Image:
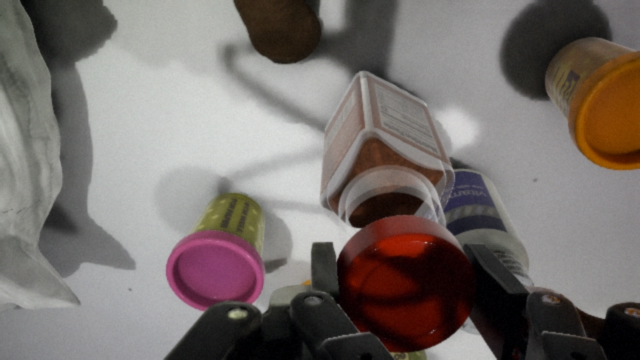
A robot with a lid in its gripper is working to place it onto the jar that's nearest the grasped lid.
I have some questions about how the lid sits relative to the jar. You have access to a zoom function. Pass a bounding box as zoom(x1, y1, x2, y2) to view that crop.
zoom(290, 120, 490, 320)
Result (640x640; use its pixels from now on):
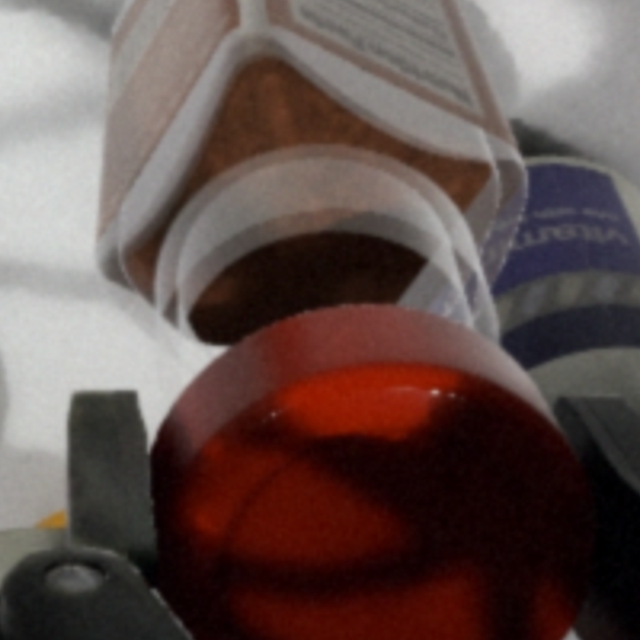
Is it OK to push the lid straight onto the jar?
No. Tilt the lid's rear end 6° left and 8° to the far side, pivoting on its leading end. Move the lid 7 mm to the near side. Then slide it straight on.
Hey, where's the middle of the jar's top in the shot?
(326, 359)
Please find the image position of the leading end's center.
(350, 493)
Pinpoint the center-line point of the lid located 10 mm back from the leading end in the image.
(369, 547)
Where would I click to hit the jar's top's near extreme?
(304, 212)
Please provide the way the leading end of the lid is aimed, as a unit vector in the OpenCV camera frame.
[-0.04, -0.36, 0.93]
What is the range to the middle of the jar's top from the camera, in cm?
17.8 cm
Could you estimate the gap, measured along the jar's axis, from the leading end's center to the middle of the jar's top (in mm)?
15
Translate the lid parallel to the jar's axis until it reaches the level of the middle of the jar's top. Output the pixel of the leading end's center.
(337, 408)
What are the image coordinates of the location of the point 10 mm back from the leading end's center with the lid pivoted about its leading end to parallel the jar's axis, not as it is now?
(360, 559)
